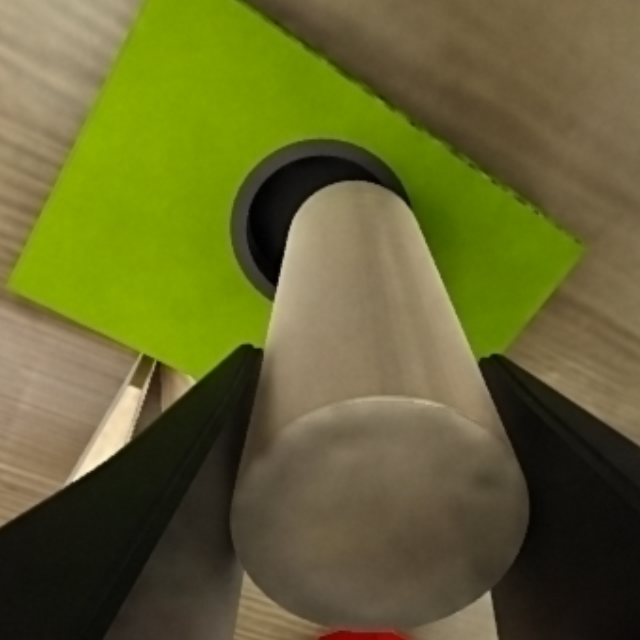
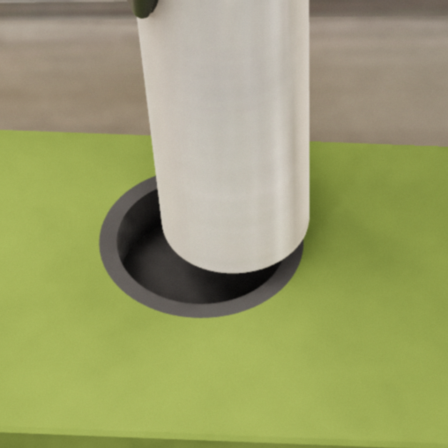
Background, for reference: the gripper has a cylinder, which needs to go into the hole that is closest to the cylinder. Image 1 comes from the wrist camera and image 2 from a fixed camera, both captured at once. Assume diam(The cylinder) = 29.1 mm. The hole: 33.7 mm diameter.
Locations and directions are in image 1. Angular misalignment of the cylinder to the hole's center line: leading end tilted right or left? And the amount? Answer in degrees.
Right, 3°

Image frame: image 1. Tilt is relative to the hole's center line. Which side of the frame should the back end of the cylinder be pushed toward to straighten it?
Right

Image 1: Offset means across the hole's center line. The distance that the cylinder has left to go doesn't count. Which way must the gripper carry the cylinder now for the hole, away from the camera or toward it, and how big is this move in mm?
Toward the camera, 3.2 mm.

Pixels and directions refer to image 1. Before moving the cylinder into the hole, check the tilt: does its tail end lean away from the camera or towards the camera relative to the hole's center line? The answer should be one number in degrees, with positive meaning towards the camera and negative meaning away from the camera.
2

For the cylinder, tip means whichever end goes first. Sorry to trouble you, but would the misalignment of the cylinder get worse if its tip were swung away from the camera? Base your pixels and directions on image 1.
Yes

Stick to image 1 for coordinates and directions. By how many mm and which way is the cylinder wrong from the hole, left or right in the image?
6.1 mm right

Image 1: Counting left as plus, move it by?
6.1 mm
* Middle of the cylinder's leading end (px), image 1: [354, 247]
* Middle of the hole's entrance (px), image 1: [323, 232]
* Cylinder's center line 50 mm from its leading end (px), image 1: [364, 349]
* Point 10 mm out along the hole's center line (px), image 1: [325, 247]
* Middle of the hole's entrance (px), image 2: [201, 239]
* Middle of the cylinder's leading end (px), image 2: [235, 217]
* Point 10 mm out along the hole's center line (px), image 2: [201, 203]
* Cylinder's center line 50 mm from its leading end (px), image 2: [223, 17]
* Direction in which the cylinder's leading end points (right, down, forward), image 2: [0.04, 0.66, 0.75]
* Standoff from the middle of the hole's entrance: 4.4 mm
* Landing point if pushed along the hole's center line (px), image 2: [235, 233]
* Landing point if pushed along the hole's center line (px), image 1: [353, 240]

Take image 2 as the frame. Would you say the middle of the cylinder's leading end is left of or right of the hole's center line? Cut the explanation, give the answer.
Right

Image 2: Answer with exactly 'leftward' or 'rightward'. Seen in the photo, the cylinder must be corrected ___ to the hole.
leftward

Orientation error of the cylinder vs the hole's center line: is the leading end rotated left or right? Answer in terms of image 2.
Right

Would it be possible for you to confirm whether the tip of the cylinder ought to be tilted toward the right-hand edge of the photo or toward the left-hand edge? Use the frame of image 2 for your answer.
It ought to be tilted toward the left-hand edge.
